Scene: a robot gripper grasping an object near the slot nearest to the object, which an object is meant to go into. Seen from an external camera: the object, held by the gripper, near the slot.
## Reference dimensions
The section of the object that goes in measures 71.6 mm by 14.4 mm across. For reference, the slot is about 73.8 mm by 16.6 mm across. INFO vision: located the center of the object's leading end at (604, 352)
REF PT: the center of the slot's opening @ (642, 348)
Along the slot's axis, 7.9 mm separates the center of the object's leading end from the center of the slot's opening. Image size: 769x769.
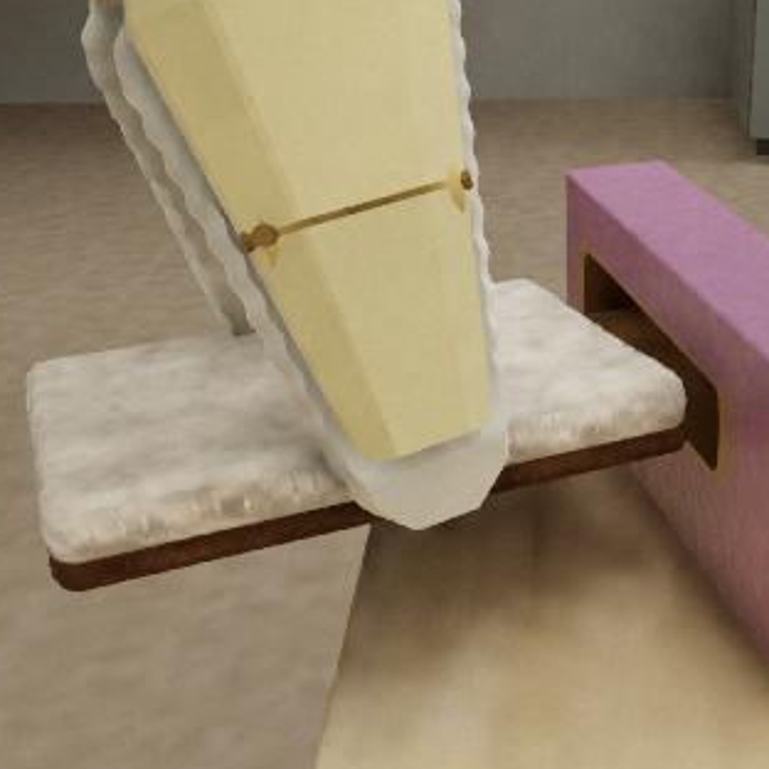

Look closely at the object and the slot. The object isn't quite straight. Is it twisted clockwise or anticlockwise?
anticlockwise
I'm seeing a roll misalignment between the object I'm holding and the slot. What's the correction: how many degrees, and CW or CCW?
5.7° CW
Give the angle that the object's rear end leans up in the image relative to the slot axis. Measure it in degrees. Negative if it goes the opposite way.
-3.0
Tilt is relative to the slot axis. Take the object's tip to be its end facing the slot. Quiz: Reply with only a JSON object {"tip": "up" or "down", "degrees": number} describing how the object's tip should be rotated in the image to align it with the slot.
{"tip": "down", "degrees": 3.0}
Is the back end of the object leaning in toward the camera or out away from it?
toward
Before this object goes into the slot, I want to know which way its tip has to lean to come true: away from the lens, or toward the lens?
Toward the lens
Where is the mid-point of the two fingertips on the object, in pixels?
(344, 431)
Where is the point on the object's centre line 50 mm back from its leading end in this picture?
(358, 402)
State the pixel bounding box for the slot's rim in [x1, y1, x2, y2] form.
[583, 246, 721, 476]
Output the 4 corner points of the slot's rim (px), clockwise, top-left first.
(583, 246), (721, 391), (717, 476), (583, 315)
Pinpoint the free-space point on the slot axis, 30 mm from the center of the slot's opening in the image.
(495, 368)
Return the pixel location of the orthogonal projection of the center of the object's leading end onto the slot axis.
(604, 353)
